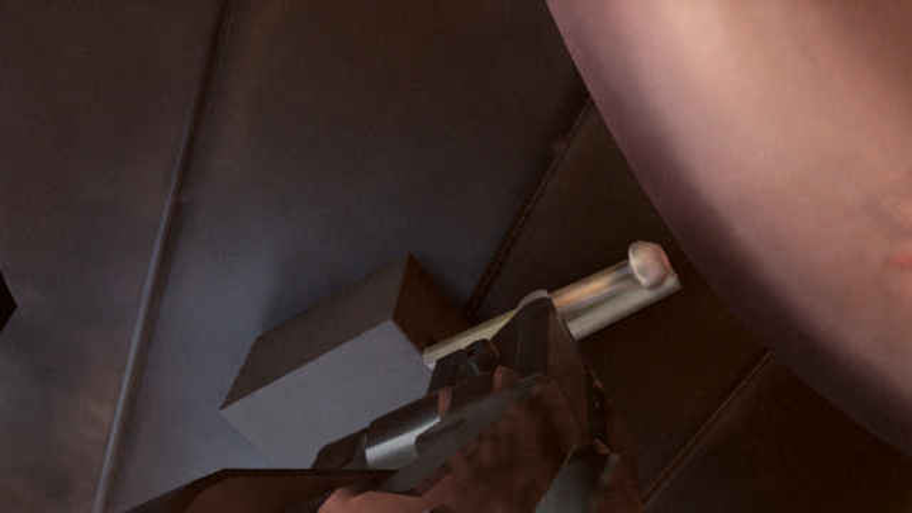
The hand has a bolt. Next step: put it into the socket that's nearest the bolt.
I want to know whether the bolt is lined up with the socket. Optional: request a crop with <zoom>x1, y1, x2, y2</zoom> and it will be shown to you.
<zoom>400, 290, 550, 440</zoom>
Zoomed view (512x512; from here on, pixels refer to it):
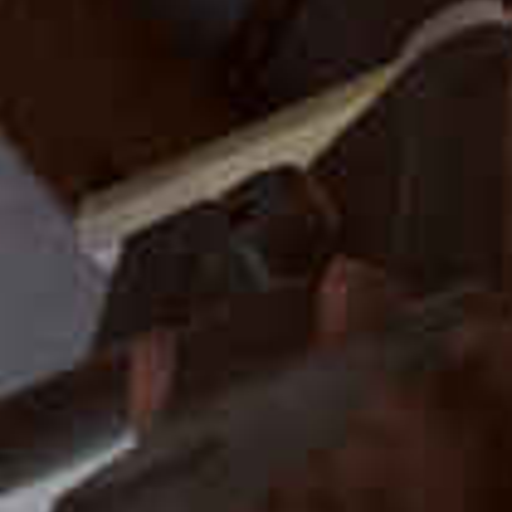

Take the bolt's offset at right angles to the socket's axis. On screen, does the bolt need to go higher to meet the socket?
Yes

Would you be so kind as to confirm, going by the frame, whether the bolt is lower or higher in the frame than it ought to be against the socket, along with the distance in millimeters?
Lower, 1.6 mm

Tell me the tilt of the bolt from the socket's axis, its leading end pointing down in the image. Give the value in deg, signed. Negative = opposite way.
-3

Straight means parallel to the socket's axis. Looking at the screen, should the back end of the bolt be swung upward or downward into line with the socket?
upward

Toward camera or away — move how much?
8.3 mm away from the camera.

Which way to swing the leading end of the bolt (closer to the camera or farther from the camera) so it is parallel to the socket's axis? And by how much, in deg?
5° closer

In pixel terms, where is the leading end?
(97, 237)

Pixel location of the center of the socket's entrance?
(117, 198)

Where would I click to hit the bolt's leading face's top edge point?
(81, 200)

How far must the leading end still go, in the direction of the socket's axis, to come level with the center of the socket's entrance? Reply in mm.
1.4 mm

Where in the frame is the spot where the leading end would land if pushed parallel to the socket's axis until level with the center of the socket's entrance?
(79, 246)
